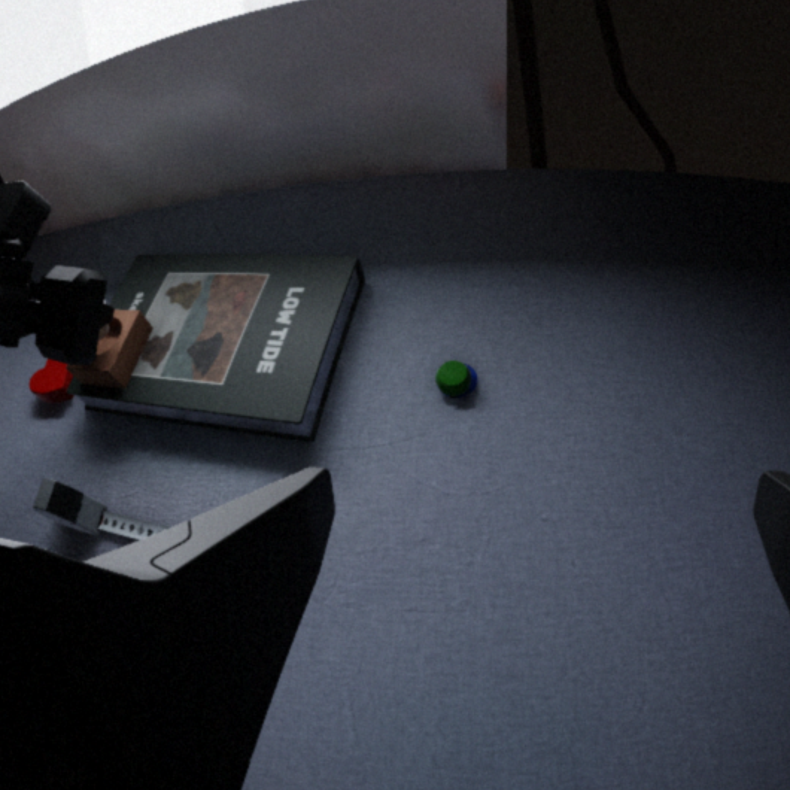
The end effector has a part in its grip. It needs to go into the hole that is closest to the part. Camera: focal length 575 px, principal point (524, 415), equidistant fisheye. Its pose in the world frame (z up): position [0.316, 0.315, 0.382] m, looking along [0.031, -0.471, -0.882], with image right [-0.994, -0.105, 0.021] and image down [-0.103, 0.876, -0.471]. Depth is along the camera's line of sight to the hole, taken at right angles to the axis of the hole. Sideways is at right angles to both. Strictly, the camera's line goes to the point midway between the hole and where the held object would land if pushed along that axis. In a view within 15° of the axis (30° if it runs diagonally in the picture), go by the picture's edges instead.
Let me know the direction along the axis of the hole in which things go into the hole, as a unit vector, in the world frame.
[0.00, 0.00, -1.00]
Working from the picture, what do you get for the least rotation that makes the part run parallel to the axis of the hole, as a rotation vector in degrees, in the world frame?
[-2, -1, 0]
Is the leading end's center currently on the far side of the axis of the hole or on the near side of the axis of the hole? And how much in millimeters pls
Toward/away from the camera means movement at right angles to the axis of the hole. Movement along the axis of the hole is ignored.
Hard to tell from this view: somewhere between 4.0 mm to the near side and 6.0 mm to the far side. I'd look again from closer, or from another side.
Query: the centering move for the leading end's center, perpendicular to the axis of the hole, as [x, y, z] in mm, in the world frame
[-1.9, 0.4, 0.0]
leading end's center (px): (99, 332)
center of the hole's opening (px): (104, 335)
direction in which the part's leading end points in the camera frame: [-0.01, 0.50, 0.86]
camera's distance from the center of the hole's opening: 53.5 cm
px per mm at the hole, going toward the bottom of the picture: 1.1
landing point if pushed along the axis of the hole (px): (102, 335)
